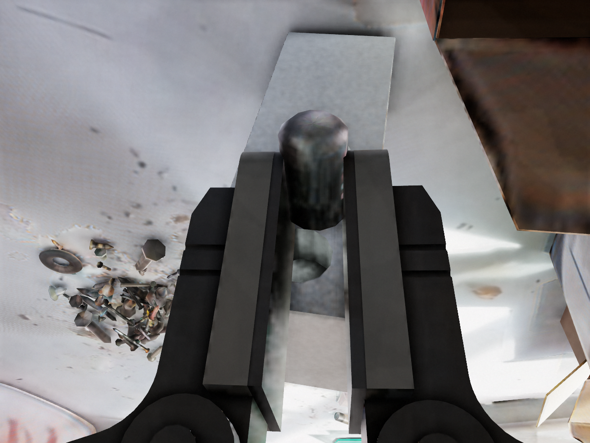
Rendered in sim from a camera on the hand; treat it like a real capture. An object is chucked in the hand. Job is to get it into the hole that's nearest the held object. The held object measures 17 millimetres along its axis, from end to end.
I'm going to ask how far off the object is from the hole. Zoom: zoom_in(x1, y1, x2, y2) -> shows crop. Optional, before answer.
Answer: zoom_in(190, 70, 450, 330)
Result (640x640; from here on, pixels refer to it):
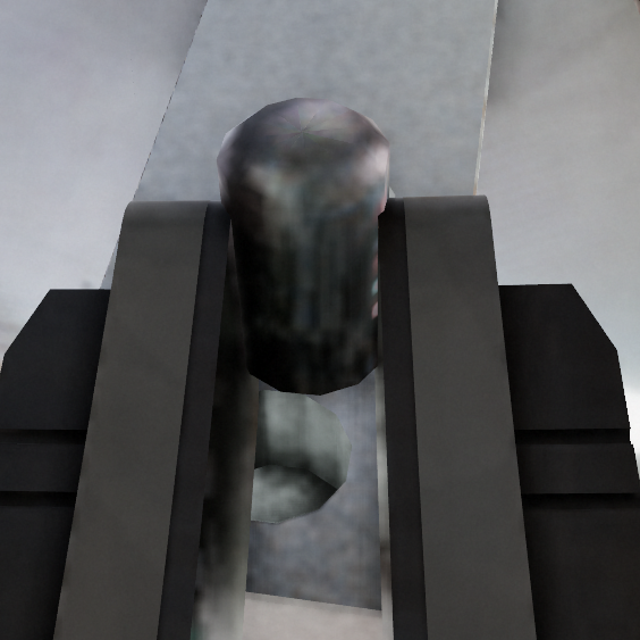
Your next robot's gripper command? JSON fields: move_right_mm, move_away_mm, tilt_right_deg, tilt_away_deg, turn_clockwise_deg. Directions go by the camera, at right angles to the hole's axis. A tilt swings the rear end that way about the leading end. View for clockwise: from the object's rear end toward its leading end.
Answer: {"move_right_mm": -3.6, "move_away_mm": 0.0, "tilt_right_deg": 1, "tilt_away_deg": -4, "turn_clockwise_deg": 0}
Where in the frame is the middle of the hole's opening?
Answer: (269, 453)
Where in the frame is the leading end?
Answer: (312, 340)
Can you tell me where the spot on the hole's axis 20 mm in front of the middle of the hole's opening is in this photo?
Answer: (254, 270)
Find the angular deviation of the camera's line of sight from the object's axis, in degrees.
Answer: 45°
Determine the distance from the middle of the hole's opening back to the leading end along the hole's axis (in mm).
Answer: 12.8 mm
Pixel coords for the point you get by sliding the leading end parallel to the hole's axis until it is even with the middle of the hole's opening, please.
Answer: (316, 451)
